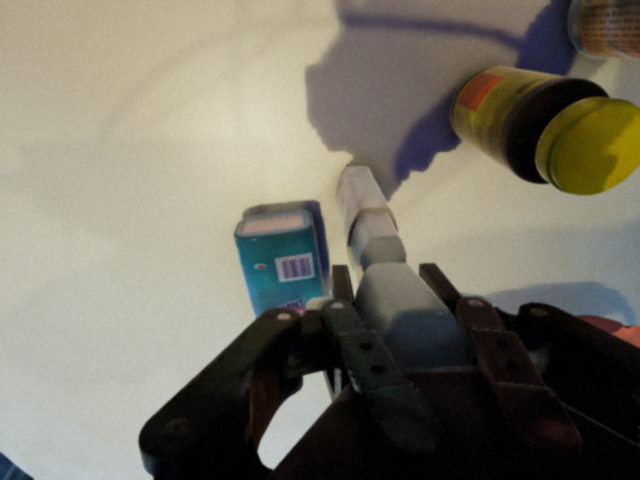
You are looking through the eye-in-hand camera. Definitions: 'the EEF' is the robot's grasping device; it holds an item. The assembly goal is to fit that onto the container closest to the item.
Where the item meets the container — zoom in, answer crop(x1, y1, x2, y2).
crop(260, 180, 520, 440)
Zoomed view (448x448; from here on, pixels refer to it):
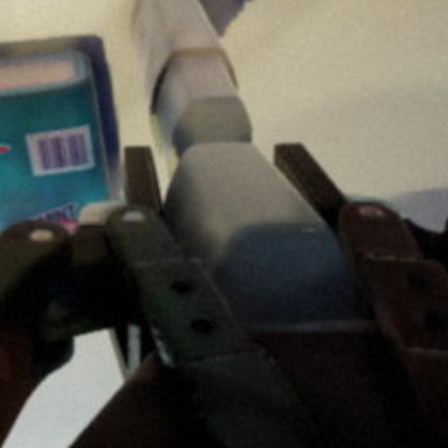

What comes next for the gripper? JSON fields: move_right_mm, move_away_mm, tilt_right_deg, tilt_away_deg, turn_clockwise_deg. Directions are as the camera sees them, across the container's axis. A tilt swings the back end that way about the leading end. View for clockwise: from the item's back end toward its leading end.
{"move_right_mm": 4.0, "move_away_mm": 2.9, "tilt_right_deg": -5, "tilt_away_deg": 15, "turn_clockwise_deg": 0}
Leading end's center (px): [219, 231]
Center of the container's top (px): [210, 156]
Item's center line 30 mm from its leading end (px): [255, 300]
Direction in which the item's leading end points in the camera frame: [-0.05, -0.25, 0.97]
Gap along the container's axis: 33 mm
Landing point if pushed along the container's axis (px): [194, 152]
